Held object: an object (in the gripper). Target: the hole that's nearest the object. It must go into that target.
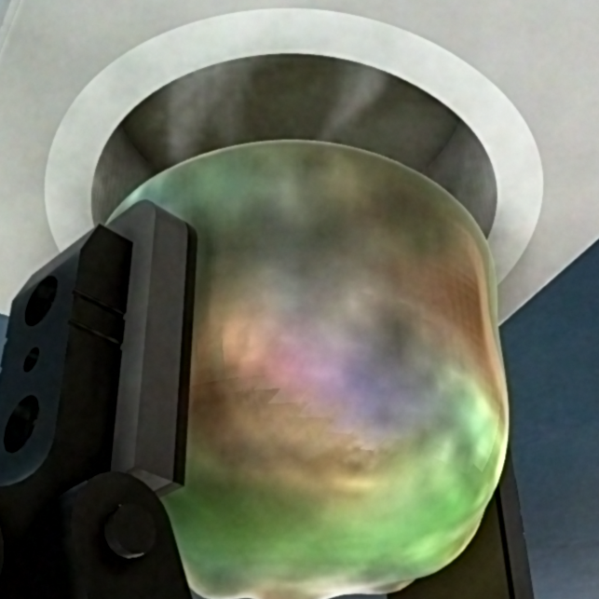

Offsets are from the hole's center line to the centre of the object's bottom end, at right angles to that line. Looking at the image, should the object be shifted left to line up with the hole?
No
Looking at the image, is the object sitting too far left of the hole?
Yes
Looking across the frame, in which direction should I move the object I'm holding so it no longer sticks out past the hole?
To the right.
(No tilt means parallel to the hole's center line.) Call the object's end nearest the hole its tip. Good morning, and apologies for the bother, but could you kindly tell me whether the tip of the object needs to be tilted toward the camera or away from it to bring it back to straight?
Away
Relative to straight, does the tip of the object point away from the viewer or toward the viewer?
toward
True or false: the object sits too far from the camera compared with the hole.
True
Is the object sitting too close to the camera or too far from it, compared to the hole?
Too far
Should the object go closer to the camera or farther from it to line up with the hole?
Closer
